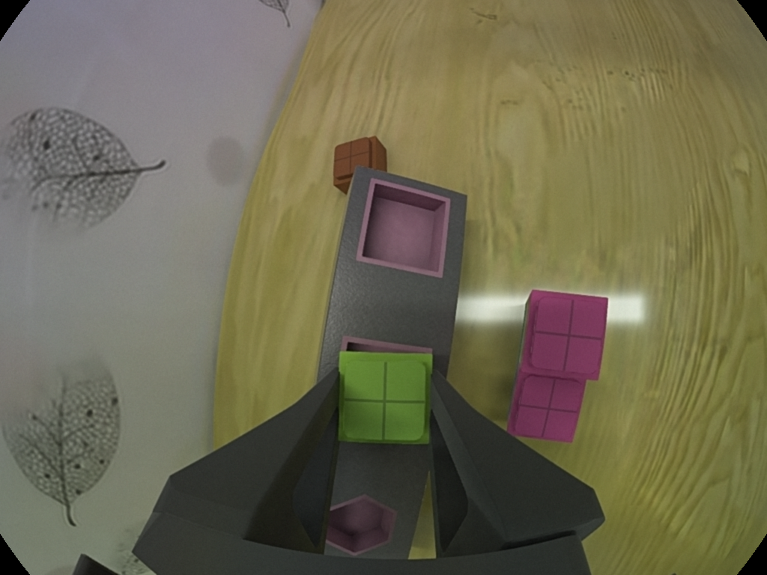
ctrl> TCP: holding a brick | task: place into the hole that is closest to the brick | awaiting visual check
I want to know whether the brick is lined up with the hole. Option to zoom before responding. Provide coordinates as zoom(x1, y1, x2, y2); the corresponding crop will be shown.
zoom(310, 310, 470, 470)
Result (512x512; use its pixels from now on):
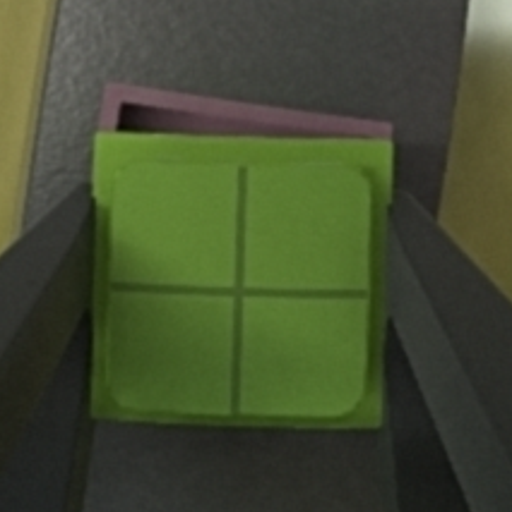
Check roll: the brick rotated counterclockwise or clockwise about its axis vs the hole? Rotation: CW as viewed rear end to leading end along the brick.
Counterclockwise
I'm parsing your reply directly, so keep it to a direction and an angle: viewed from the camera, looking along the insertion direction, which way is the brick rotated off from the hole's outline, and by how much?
counterclockwise 7°
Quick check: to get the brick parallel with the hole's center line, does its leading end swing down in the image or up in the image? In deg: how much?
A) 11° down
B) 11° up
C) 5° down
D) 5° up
D
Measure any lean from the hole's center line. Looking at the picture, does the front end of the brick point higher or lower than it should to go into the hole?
lower
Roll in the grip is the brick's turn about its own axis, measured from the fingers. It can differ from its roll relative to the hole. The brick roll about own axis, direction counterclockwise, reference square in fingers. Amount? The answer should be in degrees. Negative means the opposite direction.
0
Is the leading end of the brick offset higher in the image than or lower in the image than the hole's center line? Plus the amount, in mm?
Lower, 0.1 mm
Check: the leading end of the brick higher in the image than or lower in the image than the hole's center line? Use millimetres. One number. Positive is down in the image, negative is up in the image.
0.1
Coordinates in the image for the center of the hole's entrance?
(231, 250)
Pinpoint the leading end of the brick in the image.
(241, 262)
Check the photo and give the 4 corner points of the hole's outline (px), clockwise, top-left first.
(120, 100), (376, 137), (335, 383), (80, 361)
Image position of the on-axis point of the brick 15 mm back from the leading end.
(239, 279)
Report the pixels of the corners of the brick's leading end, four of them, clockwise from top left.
(118, 132), (372, 139), (364, 385), (111, 377)
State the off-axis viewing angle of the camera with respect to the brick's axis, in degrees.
7°
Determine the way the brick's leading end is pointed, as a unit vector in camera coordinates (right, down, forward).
[0.02, 0.20, 0.98]
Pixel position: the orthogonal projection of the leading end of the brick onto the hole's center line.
(244, 261)
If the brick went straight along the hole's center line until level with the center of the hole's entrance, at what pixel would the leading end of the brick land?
(229, 251)
